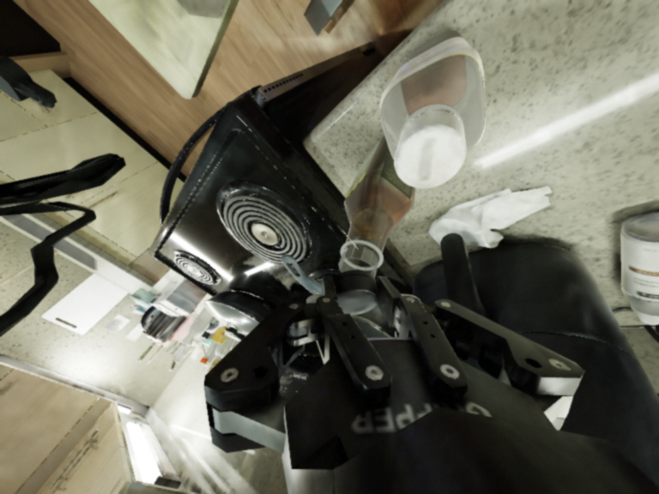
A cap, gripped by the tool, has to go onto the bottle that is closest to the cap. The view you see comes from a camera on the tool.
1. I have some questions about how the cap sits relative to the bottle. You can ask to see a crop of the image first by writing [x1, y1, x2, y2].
[280, 230, 380, 330]
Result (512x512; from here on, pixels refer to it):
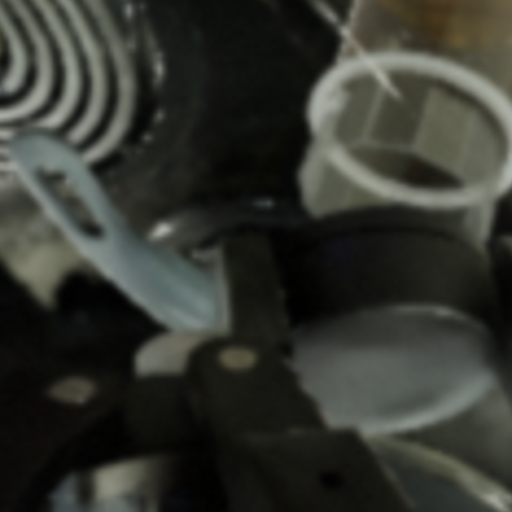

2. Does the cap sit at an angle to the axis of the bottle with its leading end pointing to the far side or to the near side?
far side

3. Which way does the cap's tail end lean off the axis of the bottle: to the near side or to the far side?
near side

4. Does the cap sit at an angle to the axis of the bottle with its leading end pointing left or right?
left

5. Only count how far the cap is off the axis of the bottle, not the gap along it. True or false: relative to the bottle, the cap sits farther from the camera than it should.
True

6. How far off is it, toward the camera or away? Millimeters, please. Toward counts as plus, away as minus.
-2 mm
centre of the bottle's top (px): [392, 206]
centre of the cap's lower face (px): [369, 277]
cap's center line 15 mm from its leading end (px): [382, 358]
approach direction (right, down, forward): [0.32, -0.70, 0.64]
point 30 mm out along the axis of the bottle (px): [344, 360]
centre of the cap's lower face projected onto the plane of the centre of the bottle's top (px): [388, 214]
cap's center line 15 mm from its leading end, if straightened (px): [345, 357]
